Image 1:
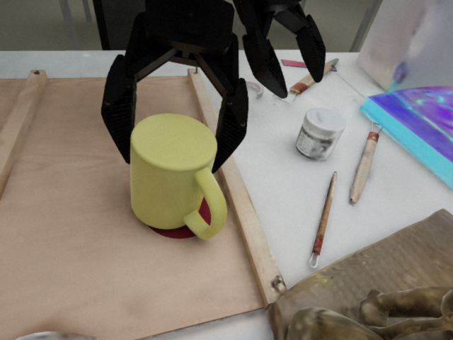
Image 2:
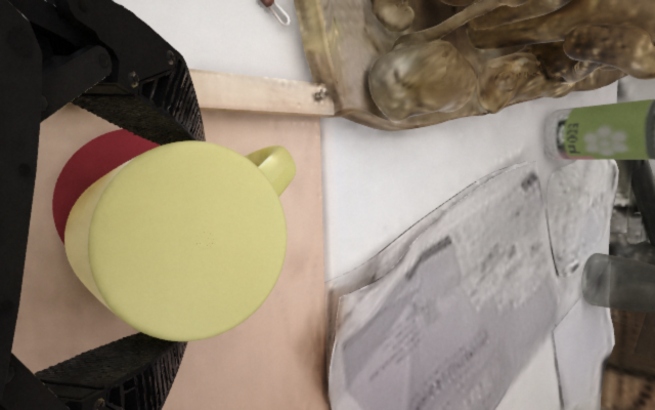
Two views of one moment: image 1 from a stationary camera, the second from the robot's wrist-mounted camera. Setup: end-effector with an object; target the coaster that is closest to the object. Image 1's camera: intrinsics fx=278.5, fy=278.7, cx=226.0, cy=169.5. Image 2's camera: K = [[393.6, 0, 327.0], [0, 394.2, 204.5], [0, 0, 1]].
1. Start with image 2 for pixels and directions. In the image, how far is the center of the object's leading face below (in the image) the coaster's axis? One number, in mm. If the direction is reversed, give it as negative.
16.6
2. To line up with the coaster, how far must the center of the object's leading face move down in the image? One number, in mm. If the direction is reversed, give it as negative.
-16.6
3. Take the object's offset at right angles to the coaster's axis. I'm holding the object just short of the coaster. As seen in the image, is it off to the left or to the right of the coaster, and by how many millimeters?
To the left, 2.7 mm
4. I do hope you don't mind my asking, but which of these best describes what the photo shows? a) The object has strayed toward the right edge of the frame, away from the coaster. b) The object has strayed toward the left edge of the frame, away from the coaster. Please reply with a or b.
b
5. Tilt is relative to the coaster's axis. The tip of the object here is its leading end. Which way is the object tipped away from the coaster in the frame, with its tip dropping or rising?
dropping
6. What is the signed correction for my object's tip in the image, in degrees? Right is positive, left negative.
2°
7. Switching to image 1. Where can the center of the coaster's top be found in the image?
[181, 204]
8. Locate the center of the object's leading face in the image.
[166, 200]
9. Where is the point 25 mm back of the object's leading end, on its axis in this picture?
[168, 186]
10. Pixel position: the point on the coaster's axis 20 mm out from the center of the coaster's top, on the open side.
[181, 193]
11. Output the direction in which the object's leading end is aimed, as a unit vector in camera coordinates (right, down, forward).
[-0.23, 0.68, 0.69]
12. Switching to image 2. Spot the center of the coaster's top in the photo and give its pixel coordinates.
[145, 205]
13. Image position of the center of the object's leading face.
[144, 235]
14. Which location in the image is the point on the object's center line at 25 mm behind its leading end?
[156, 236]
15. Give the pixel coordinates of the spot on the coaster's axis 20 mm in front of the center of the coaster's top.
[153, 208]
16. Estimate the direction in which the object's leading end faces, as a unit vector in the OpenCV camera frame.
[-0.62, 0.03, 0.79]
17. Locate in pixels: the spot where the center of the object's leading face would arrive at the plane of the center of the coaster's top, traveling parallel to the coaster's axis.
[141, 233]
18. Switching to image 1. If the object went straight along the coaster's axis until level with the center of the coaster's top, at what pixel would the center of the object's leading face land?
[167, 204]
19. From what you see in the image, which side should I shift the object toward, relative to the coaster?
The right
